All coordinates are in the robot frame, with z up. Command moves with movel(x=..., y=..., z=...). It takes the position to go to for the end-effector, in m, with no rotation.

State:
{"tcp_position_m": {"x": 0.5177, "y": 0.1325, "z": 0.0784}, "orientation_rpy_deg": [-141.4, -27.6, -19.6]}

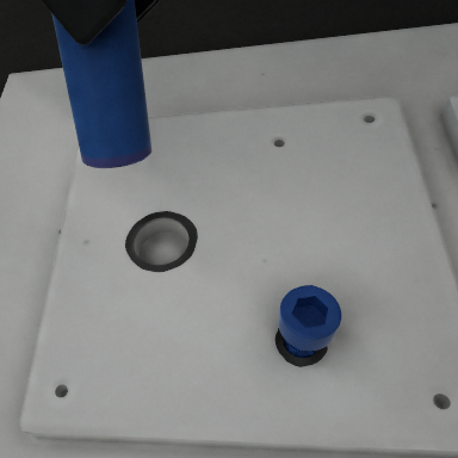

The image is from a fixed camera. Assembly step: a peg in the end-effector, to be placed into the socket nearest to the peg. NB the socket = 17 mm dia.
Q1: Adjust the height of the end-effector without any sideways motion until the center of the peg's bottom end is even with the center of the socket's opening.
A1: movel(x=0.5177, y=0.1325, z=0.0391)
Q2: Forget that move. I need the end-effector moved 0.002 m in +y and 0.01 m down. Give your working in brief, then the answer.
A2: Now at {"x": 0.5177, "y": 0.1325, "z": 0.0784}
Move by {"x": 0.0000, "y": 0.0020, "z": -0.0100}
x: 0.5177 + 0.0000 = 0.5177
y: 0.1325 + 0.0020 = 0.1345
z: 0.0784 - 0.0100 = 0.0684
Answer: movel(x=0.5177, y=0.1345, z=0.0684)
